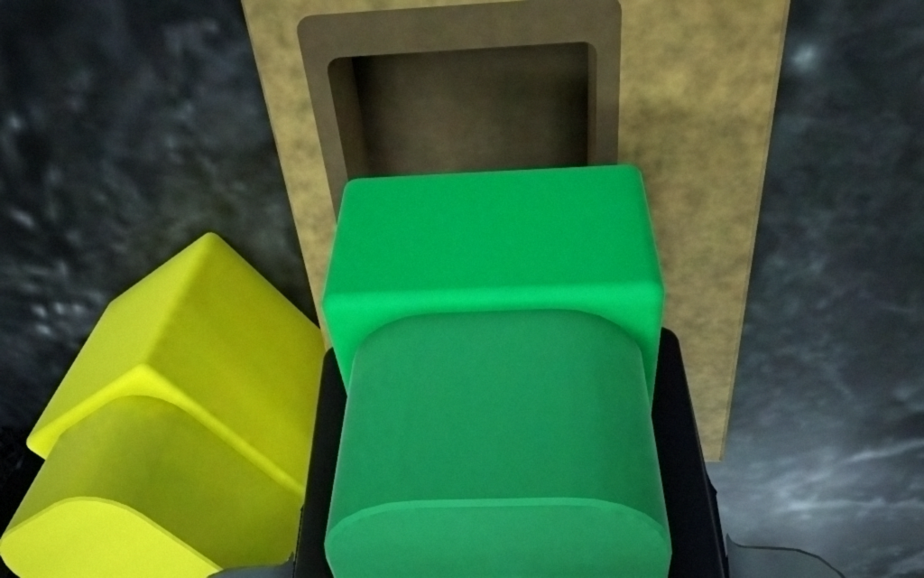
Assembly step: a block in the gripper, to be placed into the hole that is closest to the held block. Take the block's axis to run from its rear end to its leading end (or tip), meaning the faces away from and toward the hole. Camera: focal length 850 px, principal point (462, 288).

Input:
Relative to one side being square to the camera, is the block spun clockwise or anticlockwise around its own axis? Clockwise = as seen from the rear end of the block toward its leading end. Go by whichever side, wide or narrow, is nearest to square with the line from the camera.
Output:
anticlockwise

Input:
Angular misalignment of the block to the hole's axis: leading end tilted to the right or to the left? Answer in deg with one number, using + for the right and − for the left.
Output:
-1

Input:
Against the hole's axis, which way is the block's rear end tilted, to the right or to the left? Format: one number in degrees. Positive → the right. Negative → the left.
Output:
1

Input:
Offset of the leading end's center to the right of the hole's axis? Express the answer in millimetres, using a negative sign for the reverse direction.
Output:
4.2

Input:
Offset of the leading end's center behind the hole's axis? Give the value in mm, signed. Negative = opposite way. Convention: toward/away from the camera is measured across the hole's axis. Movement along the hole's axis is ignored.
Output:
1.7

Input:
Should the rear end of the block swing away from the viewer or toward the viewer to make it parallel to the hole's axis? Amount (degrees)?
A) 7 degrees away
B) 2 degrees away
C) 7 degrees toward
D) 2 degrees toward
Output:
C
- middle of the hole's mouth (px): (478, 263)
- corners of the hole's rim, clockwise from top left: (324, 58), (597, 40), (593, 417), (394, 422)
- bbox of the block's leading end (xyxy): [341, 162, 642, 497]
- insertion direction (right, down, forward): [0.05, -0.61, 0.79]
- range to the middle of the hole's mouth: 12.7 cm
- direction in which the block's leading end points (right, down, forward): [0.03, -0.71, 0.71]
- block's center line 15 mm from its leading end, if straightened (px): (504, 451)
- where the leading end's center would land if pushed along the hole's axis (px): (506, 274)
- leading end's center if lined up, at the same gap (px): (473, 354)
